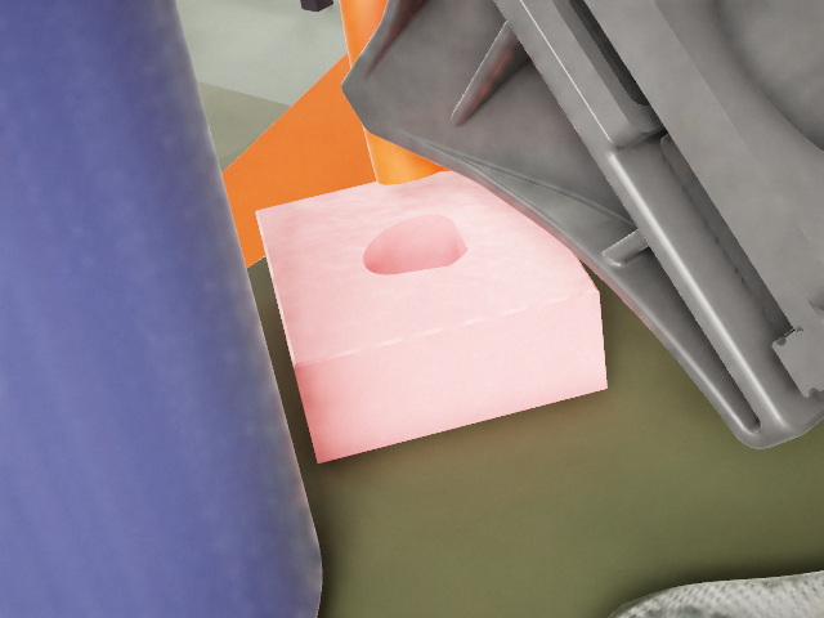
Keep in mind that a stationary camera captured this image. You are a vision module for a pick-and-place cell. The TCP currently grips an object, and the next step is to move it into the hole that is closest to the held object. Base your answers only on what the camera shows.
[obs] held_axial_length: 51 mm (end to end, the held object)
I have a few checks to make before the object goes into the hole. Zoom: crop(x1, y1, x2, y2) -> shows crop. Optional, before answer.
crop(280, 0, 650, 370)
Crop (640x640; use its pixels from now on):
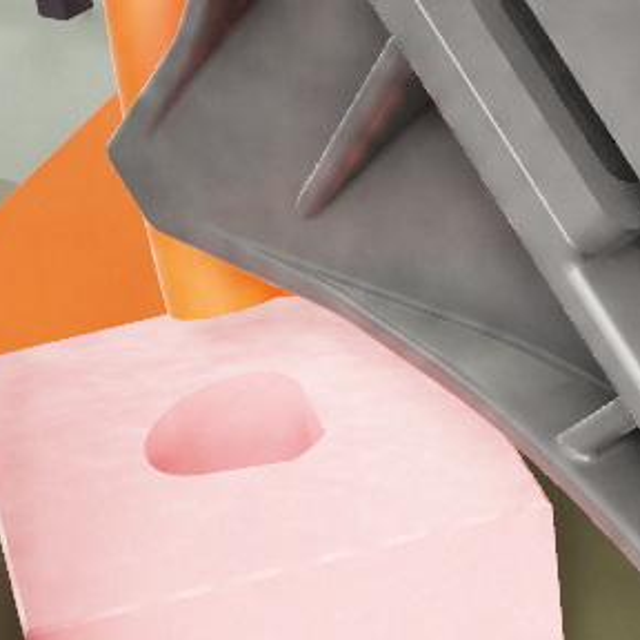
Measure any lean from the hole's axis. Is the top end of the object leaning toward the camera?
No
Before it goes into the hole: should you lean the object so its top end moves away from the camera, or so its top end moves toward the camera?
toward
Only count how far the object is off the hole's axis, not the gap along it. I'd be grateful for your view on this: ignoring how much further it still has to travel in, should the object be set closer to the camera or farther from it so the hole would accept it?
closer
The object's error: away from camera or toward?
Away from the camera.
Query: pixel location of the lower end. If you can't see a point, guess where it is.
[248, 291]
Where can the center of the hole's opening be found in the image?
[232, 424]
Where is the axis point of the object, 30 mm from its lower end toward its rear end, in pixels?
[194, 55]
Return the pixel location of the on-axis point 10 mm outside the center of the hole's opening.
[220, 356]
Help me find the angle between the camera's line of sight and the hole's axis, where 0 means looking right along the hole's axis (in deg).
59°
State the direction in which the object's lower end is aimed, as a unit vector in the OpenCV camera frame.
[0.22, 0.92, 0.33]
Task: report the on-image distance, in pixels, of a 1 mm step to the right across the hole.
7.8
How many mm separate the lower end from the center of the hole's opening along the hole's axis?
15 mm
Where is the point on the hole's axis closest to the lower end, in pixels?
[214, 319]
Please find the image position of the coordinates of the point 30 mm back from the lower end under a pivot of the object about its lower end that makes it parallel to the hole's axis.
[212, 69]
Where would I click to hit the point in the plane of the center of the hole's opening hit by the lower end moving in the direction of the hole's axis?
[265, 395]
